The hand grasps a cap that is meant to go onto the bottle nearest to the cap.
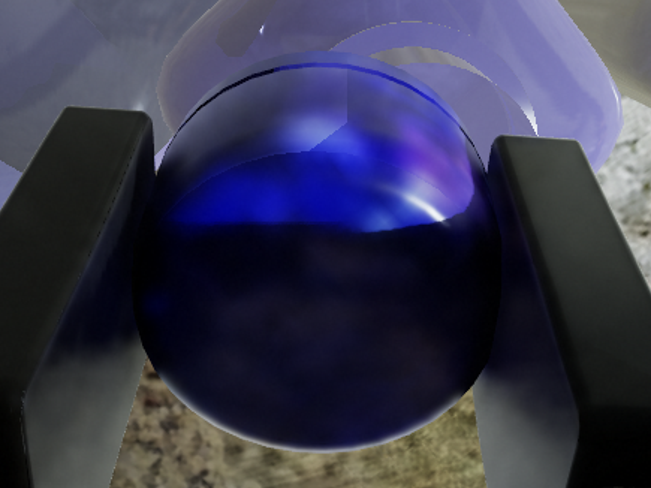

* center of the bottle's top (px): (422, 188)
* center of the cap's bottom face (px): (323, 205)
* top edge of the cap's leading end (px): (320, 49)
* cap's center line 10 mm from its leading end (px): (320, 261)
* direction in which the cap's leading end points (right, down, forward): [-0.01, -0.49, 0.87]
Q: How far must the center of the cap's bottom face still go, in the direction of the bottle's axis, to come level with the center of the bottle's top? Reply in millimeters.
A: Hard to tell when looking along the axis: about 7 to 18 mm. A side view would help.
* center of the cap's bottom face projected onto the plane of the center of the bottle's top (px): (325, 183)
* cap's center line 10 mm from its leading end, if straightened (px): (321, 236)
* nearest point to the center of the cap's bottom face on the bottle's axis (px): (430, 210)
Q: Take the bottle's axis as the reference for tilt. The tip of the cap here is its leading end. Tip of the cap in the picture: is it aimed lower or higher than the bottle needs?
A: higher
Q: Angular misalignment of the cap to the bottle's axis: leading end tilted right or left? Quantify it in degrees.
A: 0°
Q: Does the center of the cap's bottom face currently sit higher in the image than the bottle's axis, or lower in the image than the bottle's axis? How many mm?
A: 0.5 mm higher
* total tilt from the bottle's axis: 14°
